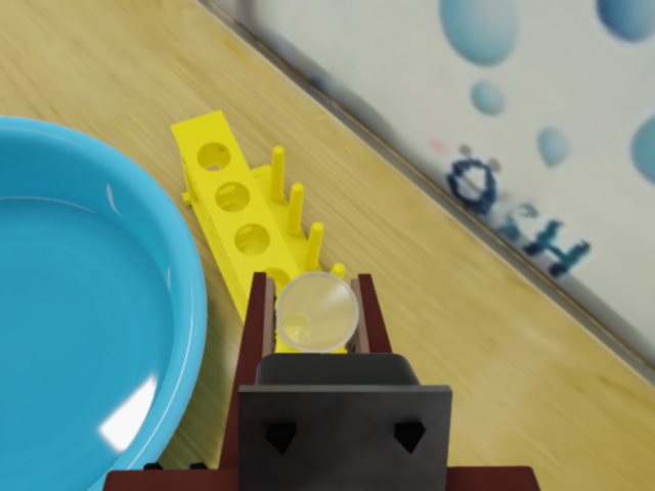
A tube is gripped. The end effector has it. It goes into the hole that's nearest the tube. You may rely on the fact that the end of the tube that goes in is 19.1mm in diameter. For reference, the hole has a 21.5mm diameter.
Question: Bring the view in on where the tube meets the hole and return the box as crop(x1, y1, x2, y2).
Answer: crop(240, 260, 350, 370)
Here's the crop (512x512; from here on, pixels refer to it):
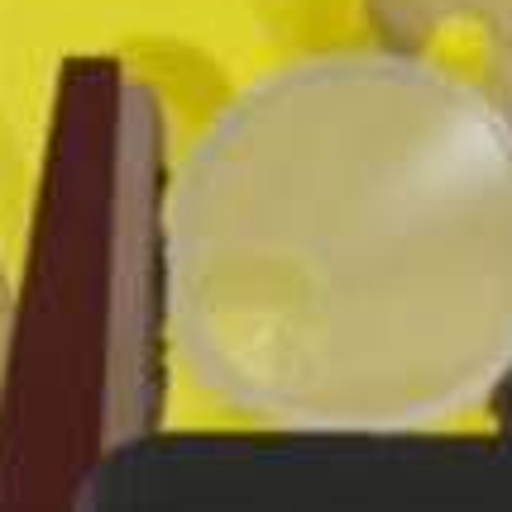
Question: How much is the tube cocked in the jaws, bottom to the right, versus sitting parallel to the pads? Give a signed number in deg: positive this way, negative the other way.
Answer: 0
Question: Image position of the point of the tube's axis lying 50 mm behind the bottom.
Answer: x=268, y=314
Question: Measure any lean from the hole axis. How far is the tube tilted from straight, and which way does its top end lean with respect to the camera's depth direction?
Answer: 15 degrees, top end toward the camera
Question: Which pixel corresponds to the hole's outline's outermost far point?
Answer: x=275, y=253
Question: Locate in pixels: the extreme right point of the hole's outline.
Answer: x=344, y=355
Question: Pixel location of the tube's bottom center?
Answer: x=256, y=324
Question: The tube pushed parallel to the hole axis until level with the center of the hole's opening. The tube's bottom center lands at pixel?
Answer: x=253, y=336
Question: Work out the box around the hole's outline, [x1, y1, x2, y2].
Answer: [168, 252, 345, 423]
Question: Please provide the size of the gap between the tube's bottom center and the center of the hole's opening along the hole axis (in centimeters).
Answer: 0.53 cm
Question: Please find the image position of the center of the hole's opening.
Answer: x=256, y=336
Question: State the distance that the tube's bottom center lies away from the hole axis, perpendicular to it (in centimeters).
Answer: 0.04 cm
